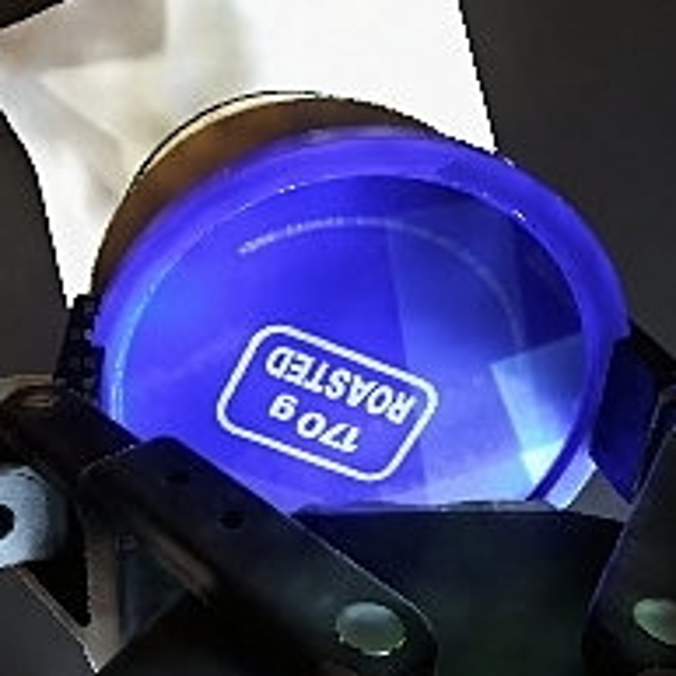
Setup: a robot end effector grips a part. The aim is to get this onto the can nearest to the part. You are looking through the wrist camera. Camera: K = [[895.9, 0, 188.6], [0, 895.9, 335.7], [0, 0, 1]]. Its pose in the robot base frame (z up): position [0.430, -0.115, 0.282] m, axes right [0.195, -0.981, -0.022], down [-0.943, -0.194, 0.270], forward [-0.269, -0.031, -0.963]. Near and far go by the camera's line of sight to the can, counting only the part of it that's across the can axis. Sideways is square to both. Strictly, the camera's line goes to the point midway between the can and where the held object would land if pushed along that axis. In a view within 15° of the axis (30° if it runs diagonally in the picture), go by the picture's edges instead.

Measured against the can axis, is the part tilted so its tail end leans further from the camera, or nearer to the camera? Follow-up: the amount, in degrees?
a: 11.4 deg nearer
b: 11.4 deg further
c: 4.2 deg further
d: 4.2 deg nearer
b
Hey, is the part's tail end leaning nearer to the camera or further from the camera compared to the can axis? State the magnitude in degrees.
further, 11.4 deg
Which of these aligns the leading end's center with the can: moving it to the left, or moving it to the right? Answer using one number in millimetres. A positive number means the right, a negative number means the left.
-2.2
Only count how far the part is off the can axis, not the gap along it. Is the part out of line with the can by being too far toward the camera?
No
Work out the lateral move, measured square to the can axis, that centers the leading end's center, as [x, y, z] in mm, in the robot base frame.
[4.0, 5.6, 0.0]
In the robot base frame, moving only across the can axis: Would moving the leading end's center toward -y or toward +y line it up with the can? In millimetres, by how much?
+y, 5.6 mm
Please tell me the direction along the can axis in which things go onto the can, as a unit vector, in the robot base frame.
[0.00, 0.00, -1.00]
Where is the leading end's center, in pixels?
(347,383)
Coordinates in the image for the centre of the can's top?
(309,327)
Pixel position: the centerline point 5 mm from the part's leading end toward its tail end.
(352,398)
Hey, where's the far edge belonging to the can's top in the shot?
(391,513)
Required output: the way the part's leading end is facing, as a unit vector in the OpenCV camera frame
[-0.02, -0.45, 0.89]
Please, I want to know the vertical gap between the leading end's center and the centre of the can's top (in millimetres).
17.2 mm
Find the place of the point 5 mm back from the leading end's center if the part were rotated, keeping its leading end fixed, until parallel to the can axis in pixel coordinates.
(351,393)
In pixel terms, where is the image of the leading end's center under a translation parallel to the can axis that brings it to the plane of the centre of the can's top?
(333,353)
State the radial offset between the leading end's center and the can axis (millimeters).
6.9 mm
